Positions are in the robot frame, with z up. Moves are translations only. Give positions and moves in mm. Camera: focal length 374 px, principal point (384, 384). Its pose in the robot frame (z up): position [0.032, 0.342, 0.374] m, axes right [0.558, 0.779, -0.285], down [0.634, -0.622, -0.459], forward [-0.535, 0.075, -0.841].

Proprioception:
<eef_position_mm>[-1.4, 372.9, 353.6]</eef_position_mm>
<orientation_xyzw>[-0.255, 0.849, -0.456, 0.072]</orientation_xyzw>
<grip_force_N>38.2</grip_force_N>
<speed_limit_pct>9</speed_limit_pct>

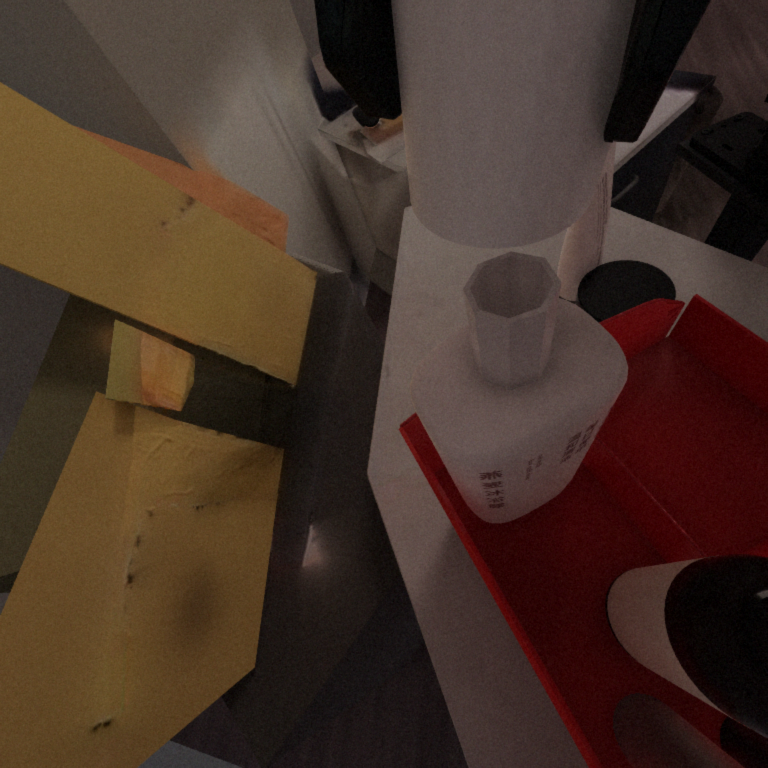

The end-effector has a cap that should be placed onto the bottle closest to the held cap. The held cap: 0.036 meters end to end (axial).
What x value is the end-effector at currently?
-1.4

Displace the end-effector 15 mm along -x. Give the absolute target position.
[-16.4, 372.9, 353.6]
